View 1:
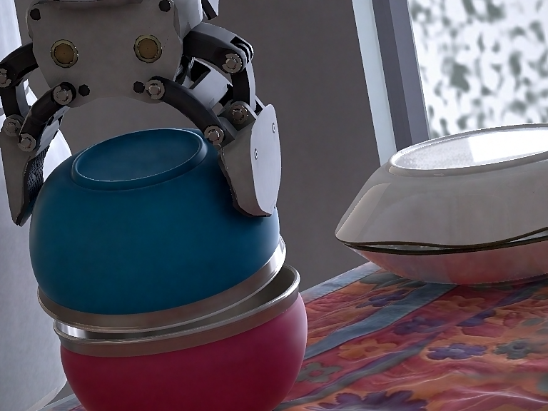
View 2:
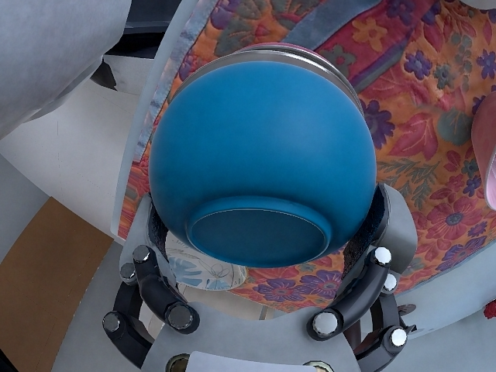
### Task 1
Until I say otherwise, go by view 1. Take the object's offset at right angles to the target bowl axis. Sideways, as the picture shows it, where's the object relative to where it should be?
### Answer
Too far left
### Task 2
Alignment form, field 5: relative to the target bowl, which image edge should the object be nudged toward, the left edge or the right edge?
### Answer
Right edge
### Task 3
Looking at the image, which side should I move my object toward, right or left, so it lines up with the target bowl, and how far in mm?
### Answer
Right, 4.2 mm
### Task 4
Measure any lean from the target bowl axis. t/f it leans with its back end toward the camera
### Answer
true
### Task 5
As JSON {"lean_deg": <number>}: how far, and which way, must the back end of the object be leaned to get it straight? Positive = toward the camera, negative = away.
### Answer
{"lean_deg": -11.6}
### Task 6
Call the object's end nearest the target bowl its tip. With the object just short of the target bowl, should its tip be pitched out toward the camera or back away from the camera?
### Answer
Out toward the camera
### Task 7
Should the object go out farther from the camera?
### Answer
No
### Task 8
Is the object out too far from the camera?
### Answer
Yes
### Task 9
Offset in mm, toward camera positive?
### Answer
-2.5 mm
